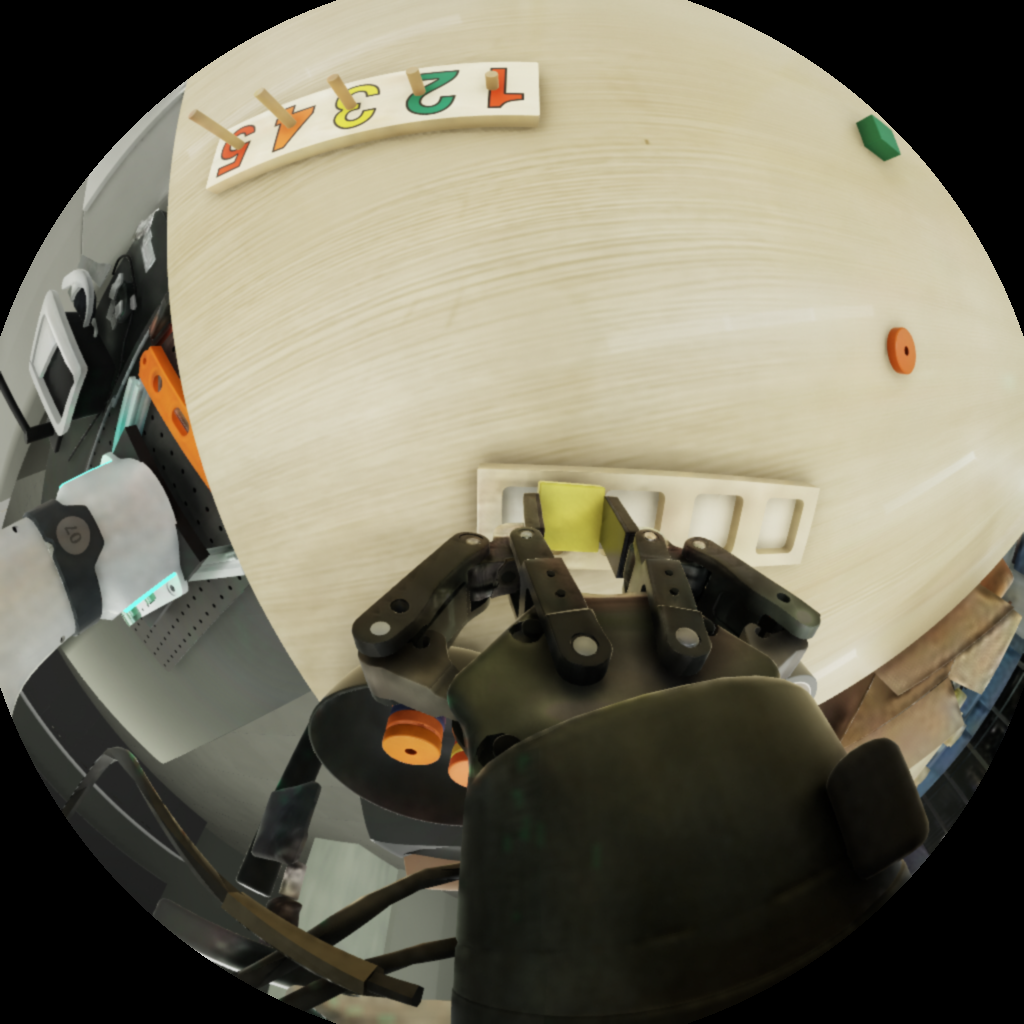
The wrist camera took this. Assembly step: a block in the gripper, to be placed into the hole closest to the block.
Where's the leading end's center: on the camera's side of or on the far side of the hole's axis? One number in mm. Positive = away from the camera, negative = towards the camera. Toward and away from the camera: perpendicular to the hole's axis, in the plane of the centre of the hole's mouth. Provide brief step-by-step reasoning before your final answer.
Leading end at (566, 514), hole at (534, 521)
Gap along the axis ≈ 7.0 mm
Pushed straight in, it lands at (564, 509)
Its miss has a component of 3.2 px towards the camera
Scale that way ≈ 1.87 px/mm
Offset = 3.2 / 1.87 = 1.7 mm
So: -1.7
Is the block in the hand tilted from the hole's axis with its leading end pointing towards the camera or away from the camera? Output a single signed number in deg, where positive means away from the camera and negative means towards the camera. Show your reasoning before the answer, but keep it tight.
Leading end at (566, 514)
10 mm back along its center line: (570, 518)
If it were straight, that would be at (569, 521)
The difference has a component of 2.9 px towards the camera
At about 2.03 px/mm, that's 2.9 / 2.03 = 1.4 mm
Its back end leans asin(1.4 / 10) = 8° that way, so its leading end points away from the camera
So: 8
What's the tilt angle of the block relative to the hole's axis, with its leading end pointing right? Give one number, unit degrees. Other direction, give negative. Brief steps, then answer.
Leading end at (566, 514)
10 mm back along its center line: (570, 518)
If it were straight, that would be at (569, 521)
The difference has a component of 1.5 px right
At about 2.18 px/mm, that's 1.5 / 2.18 = 0.7 mm
Its back end leans asin(0.7 / 10) = 4° that way, so its leading end points left
So: -4
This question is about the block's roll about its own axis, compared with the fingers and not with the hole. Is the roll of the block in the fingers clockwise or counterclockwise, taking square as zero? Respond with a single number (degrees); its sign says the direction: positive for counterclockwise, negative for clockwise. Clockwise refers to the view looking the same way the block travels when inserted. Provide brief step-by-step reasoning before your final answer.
Across its leading end, its midline runs from (563, 545) to (569, 482)
Square in the fingers, that would run from (564, 545) to (568, 482)
So it's rolled about 2° clockwise
So: -2
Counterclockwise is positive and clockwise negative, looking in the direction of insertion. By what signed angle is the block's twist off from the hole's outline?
-2°
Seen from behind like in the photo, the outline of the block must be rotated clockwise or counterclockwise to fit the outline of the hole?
counterclockwise
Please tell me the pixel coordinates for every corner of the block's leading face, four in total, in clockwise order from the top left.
(538, 480), (600, 485), (593, 547), (532, 543)
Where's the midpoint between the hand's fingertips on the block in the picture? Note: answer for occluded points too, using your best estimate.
(568, 513)
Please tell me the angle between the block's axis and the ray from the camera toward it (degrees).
14
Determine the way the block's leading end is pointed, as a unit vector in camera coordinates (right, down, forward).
[-0.02, -0.17, 0.98]
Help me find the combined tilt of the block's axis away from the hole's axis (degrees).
9
